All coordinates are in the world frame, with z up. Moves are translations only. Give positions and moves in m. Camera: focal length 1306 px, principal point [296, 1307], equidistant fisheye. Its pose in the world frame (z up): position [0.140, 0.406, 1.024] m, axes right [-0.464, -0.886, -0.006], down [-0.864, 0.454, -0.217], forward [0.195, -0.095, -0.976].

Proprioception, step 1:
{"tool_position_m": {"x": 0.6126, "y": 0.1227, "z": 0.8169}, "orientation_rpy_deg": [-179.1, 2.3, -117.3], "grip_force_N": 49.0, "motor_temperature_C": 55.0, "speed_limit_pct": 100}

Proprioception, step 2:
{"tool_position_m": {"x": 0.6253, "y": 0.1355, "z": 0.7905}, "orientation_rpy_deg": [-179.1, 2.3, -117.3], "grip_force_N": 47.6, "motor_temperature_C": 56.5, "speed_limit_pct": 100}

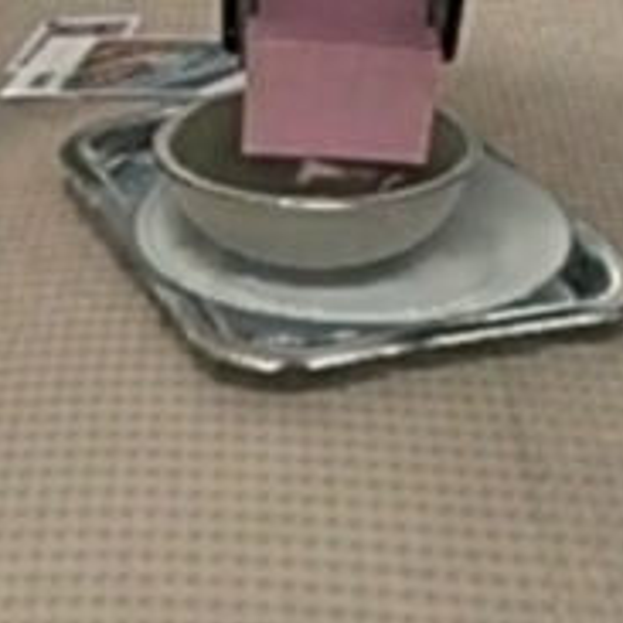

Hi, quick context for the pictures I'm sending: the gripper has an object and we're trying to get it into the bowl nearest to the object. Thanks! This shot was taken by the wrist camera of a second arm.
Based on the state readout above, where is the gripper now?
{"x": 0.6253, "y": 0.1355, "z": 0.7905}
